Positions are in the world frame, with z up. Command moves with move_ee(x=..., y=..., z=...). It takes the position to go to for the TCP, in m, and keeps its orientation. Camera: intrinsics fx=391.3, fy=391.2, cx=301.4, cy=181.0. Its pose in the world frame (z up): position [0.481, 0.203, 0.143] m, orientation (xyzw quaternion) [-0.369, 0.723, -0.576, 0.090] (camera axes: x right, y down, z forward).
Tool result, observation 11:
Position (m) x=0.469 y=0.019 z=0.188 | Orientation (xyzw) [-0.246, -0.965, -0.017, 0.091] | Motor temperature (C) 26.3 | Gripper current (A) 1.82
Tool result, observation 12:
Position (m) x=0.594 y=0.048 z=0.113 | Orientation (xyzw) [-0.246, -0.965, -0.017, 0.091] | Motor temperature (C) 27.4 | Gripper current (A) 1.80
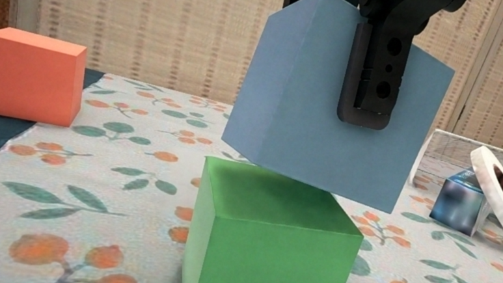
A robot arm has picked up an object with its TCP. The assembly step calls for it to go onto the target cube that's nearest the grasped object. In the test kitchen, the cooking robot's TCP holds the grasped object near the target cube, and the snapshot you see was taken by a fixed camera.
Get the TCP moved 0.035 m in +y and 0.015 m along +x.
move_ee(x=0.609, y=0.083, z=0.113)
